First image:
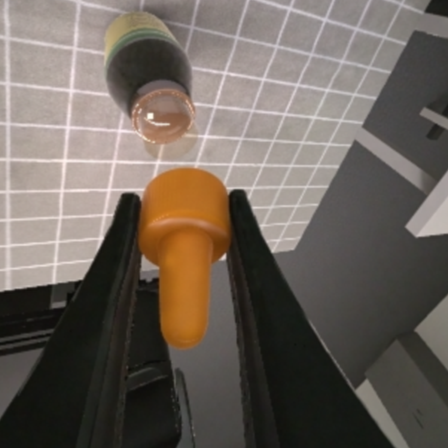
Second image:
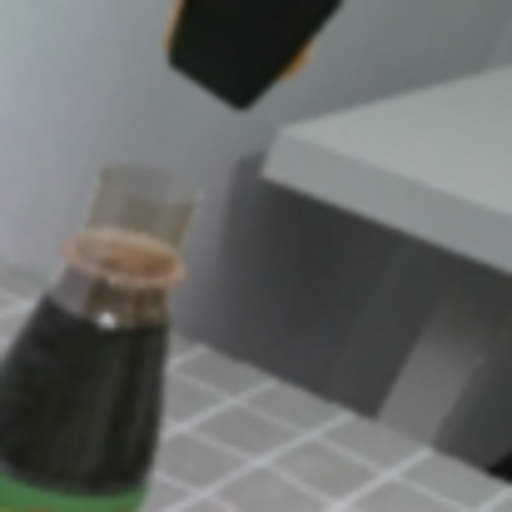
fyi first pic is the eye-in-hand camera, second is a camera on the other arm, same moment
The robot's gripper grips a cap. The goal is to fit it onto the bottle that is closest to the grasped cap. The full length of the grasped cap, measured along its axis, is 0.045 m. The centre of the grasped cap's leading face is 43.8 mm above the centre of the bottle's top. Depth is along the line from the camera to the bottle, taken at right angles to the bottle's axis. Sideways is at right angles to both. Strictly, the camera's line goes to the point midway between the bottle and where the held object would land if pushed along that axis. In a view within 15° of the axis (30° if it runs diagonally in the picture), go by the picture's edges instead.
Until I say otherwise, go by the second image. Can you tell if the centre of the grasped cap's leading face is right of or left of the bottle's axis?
Right
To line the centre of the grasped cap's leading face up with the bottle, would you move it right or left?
Left
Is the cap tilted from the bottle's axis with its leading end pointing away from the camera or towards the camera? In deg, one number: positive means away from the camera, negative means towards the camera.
13.8
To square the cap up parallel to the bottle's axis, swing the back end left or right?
Right
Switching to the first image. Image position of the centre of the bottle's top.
(165, 120)
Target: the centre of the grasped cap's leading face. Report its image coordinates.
(185, 199)
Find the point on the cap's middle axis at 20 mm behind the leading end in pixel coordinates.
(185, 248)
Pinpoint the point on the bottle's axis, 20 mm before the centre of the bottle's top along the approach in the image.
(173, 144)
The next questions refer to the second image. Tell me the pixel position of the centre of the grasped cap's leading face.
(234, 48)
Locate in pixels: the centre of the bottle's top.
(127, 246)
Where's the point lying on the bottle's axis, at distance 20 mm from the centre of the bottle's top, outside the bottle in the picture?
(159, 157)
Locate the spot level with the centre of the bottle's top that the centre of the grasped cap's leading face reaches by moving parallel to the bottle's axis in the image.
(156, 257)
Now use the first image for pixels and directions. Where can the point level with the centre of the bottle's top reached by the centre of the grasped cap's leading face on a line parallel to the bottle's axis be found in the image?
(165, 134)
